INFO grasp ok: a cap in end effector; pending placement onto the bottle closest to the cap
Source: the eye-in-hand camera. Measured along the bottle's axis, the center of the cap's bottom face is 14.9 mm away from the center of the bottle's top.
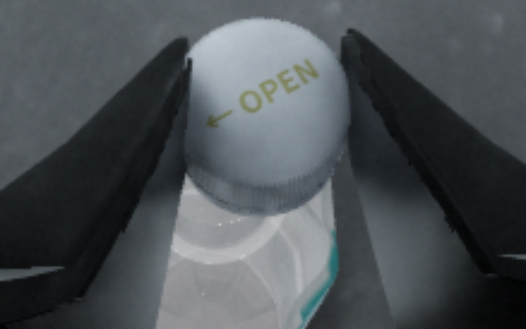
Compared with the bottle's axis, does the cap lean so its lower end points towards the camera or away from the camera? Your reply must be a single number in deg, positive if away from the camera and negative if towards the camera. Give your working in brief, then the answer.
If it were straight, the cap would be seen about 23° from end-on
It's seen about 22° from end-on
Its tail end leans 23 - 22 = 1° towards the camera, so its lower end points away from the camera
=> +1

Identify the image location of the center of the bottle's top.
[219, 159]

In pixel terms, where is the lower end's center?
[259, 130]

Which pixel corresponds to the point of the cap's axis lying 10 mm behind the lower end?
[260, 107]

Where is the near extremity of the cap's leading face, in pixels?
[252, 217]

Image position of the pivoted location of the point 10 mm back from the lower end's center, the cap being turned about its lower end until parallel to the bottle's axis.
[263, 106]

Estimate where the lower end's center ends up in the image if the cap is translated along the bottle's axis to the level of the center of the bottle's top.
[254, 161]

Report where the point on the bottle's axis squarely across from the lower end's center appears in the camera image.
[220, 128]
